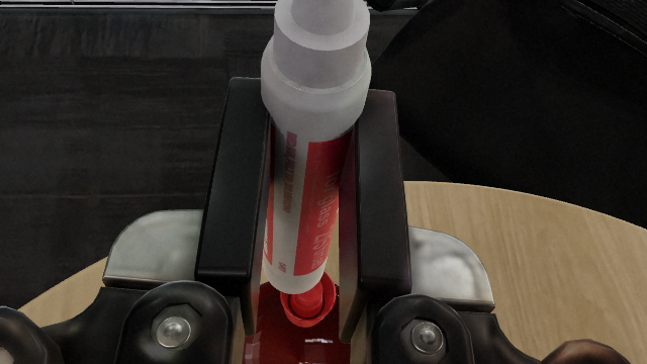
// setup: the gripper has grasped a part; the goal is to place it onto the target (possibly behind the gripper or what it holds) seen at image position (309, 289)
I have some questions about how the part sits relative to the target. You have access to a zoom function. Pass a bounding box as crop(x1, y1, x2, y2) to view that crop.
crop(250, 200, 360, 310)
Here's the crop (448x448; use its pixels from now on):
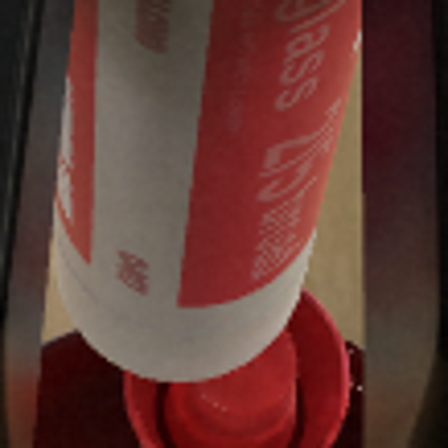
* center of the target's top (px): (241,361)
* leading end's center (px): (179,265)
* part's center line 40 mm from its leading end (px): (205,31)
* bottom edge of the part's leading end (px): (176,386)
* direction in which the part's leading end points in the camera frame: [-0.09, 0.47, 0.88]
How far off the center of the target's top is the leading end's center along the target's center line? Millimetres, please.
Unclear when looking along the axis: about 1 to 20 mm. A side view would settle it.
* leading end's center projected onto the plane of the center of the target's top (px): (174,321)
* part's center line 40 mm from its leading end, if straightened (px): (198,62)
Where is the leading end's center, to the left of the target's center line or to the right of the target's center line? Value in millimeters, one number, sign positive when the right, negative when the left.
-5.4
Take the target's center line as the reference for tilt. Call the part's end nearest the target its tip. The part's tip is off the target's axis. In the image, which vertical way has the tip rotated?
Down
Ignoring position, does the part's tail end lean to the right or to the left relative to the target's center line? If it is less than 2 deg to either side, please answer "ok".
ok
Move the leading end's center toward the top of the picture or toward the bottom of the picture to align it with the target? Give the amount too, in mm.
down, 3.1 mm
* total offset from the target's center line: 6.2 mm
